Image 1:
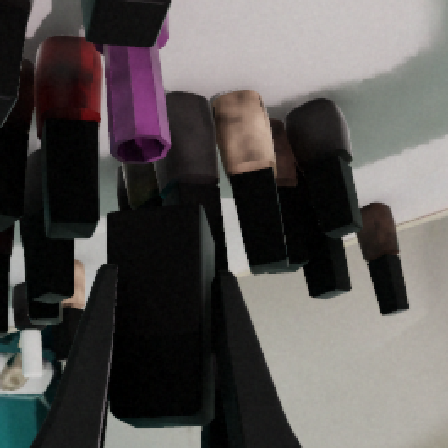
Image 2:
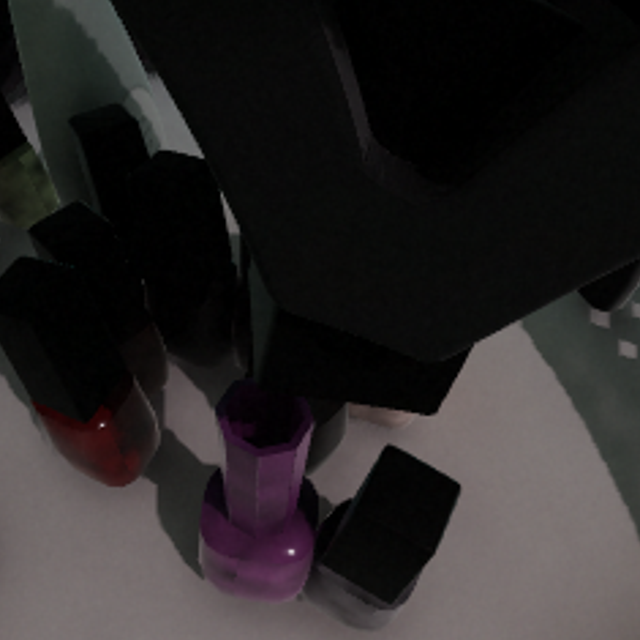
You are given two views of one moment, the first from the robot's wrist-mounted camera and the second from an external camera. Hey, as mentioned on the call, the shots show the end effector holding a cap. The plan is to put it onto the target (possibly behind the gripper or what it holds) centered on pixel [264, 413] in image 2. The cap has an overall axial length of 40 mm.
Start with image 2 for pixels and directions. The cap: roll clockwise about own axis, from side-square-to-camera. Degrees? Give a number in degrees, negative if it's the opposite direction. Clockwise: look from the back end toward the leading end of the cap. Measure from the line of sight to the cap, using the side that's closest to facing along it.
-20
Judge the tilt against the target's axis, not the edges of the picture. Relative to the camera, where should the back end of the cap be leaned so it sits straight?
Toward the camera
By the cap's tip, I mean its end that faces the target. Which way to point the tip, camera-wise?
Away from the camera.
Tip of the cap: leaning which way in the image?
Left
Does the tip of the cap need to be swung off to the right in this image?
Yes.
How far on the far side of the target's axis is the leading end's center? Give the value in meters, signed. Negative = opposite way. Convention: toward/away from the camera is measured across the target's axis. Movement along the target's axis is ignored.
-0.003
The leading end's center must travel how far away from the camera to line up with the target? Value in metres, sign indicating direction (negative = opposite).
0.003
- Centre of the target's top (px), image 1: (140, 149)
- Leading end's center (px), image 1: (162, 230)
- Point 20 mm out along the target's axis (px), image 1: (147, 225)
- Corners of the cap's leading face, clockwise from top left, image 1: (103, 212), (201, 201), (215, 245), (130, 254)
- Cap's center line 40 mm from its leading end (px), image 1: (163, 422)
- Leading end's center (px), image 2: (340, 332)
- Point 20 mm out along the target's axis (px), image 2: (265, 327)
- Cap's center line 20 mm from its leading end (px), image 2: (390, 177)
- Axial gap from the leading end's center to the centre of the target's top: 0.025 m
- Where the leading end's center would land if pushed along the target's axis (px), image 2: (318, 441)
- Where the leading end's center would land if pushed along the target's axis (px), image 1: (151, 129)
